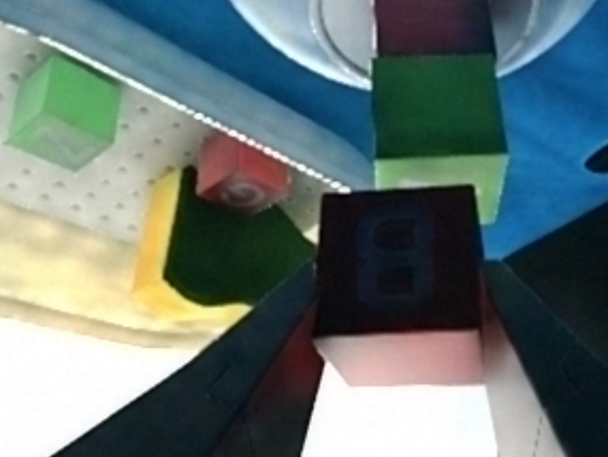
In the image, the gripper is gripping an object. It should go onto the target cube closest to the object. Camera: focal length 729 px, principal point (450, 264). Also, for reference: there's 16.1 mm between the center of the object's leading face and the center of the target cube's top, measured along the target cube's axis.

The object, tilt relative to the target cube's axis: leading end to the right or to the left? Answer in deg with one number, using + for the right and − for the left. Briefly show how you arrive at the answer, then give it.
Leading end at (409, 226)
20 mm back along its center line: (406, 316)
If it were straight, that would be at (416, 316)
The difference has a component of 9.3 px to the left
At about 5.2 px/mm, that's 9.3 / 5.2 = 1.8 mm
Its tail end leans asin(1.8 / 20) = 5° that way, so its leading end points to the right
Answer: 5
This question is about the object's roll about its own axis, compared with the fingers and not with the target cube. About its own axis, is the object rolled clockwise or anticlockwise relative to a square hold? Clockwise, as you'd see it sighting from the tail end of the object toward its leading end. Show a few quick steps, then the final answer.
Across its leading end, its midline runs from (339, 230) to (480, 222)
Square in the fingers, that would run from (337, 225) to (480, 227)
So it's rolled about 8° anticlockwise
Answer: Anticlockwise
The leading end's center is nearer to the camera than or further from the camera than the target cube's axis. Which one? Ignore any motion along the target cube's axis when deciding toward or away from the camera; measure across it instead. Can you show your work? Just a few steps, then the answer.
Leading end at (409, 226), target cube at (439, 195)
Gap along the axis ≈ 16.1 mm
Pushed straight on, it lands at (404, 161)
Its miss has a component of 36.4 px nearer to the camera
Scale that way ≈ 2.48 px/mm
Offset = 36.4 / 2.48 = 14.7 mm
Answer: Nearer
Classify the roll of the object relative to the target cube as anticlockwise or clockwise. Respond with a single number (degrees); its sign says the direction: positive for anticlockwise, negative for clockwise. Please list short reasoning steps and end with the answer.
Across its leading end, its midline runs from (339, 230) to (480, 222)
Matched to the target cube, that would run from (337, 224) to (480, 228)
So it's rolled about 9° anticlockwise
Answer: 9
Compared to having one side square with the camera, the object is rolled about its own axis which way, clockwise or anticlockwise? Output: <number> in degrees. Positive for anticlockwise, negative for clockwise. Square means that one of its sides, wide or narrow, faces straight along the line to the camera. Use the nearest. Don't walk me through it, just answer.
10
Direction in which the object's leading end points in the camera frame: [0.00, -0.89, 0.46]
